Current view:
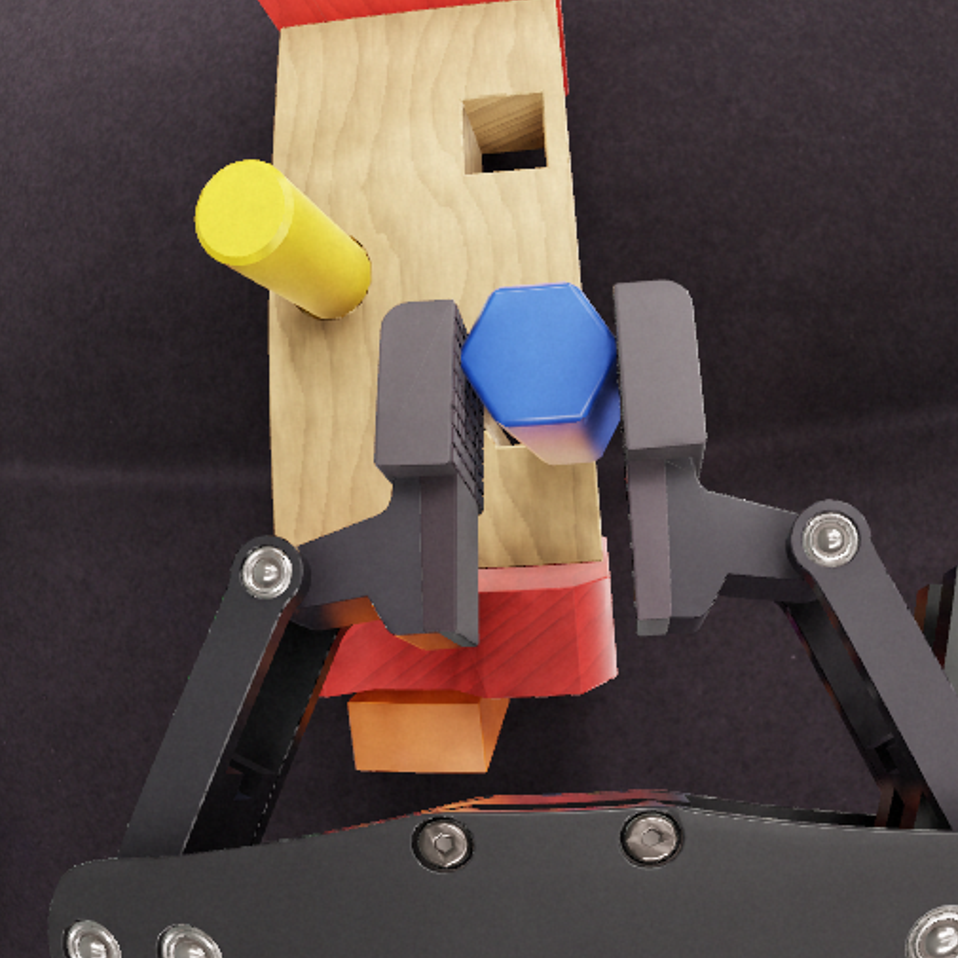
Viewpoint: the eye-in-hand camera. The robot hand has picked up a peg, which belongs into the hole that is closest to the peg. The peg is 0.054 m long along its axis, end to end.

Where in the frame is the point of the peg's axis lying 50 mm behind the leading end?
(540, 359)

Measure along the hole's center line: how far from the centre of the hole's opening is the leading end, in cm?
Hard to tell from nearly end-on: roughly 0 to 1.1 cm. A look from the side would settle it.

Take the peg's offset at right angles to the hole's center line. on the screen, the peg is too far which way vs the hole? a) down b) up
a

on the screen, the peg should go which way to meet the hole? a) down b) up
b

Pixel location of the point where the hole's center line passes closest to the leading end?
(517, 397)

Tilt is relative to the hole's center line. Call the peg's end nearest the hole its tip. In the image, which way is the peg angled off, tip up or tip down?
Tip down

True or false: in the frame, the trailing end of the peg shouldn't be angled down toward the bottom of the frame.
False

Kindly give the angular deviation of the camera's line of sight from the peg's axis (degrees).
8 deg

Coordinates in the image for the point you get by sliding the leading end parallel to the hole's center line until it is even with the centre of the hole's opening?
(571, 421)

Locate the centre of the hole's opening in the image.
(521, 400)

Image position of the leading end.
(569, 418)

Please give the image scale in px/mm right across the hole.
5.8
